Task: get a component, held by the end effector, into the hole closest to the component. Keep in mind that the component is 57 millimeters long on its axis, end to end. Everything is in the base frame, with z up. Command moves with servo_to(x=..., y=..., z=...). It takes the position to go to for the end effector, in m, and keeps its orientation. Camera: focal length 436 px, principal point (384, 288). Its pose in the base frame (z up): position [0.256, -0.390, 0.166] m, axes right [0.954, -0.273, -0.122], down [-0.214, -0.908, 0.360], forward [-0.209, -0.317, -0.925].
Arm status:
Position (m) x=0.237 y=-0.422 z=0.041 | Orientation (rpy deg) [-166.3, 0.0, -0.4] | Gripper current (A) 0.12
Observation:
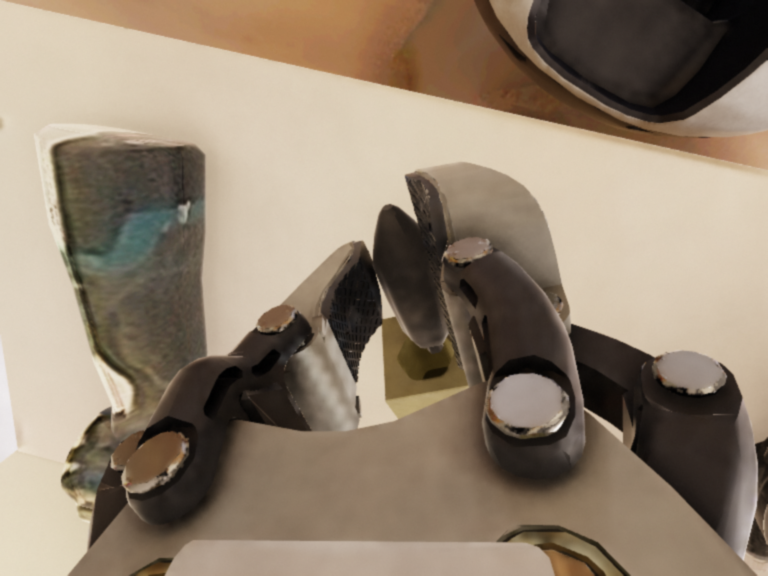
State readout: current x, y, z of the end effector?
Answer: x=0.237 y=-0.422 z=0.041
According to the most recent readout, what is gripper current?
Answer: 0.12 A
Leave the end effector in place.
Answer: servo_to(x=0.237, y=-0.422, z=0.041)
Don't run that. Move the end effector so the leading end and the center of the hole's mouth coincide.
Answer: servo_to(x=0.232, y=-0.426, z=0.037)
